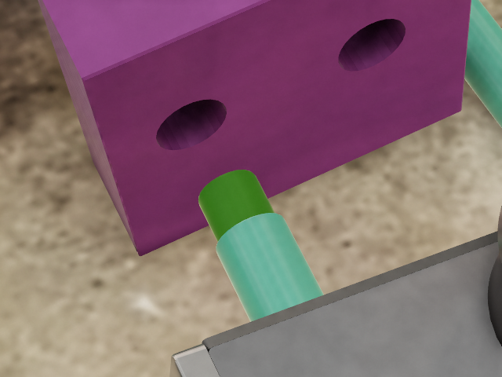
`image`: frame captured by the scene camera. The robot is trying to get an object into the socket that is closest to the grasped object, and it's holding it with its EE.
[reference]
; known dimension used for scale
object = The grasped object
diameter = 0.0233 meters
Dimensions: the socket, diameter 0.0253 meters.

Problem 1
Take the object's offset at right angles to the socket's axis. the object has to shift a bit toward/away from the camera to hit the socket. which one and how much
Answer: away, 8.3 mm

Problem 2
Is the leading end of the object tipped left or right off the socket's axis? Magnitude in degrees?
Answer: right, 1 degree

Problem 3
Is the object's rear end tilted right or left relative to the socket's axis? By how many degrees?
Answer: left, 1 degree

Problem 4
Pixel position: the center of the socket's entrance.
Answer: (191, 125)

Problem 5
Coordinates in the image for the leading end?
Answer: (226, 187)

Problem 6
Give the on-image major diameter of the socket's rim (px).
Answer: 77 px

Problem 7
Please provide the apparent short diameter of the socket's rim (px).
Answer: 40 px

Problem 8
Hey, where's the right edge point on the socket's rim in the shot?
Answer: (225, 106)

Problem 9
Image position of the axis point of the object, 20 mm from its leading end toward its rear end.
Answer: (252, 239)

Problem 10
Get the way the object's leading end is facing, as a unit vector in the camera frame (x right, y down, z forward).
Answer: [-0.41, -0.80, 0.44]

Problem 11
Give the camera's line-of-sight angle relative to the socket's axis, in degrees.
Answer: 59 degrees

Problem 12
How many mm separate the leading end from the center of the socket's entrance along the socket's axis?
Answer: 31.2 mm

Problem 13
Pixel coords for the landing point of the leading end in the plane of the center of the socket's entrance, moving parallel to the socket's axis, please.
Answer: (186, 113)
